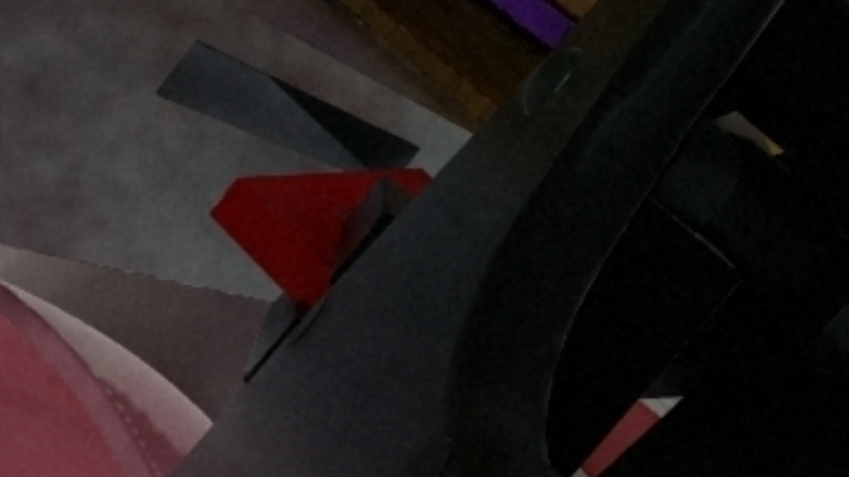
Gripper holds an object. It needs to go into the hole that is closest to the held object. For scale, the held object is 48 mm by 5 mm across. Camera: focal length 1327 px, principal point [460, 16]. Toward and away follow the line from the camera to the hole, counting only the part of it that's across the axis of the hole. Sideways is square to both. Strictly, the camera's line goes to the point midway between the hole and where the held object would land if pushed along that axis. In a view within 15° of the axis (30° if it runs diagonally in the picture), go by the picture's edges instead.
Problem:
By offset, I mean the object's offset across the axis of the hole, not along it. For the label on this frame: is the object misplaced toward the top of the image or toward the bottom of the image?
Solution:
Bottom
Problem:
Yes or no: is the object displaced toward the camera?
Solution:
No
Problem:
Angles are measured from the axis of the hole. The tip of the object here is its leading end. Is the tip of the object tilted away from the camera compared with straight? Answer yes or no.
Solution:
no
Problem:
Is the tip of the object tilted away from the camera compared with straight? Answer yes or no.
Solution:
no
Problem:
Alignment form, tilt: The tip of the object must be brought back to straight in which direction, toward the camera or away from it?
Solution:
The tip must be brought back 13° away from the camera.
